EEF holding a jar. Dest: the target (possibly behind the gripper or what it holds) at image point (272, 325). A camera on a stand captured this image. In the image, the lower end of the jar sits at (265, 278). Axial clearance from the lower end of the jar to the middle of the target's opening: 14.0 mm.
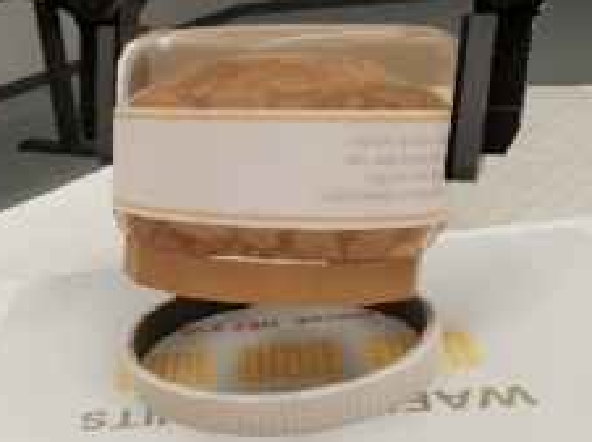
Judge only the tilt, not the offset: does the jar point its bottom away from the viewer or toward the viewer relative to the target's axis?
toward
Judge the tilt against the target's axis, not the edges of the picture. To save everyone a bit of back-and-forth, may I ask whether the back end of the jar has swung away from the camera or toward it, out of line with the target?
Away
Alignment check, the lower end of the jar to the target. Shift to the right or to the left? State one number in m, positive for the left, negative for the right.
-0.0005
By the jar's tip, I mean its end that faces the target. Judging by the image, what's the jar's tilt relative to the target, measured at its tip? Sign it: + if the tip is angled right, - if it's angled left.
-10°
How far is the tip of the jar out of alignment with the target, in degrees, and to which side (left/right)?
10 degrees, left
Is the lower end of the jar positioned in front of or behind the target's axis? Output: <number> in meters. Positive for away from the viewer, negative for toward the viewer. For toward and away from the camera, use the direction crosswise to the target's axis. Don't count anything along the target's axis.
0.0009
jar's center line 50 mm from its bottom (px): (281, 87)
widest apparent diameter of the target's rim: 296 px
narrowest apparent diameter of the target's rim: 120 px
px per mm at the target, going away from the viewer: 1.5
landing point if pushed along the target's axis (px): (270, 324)
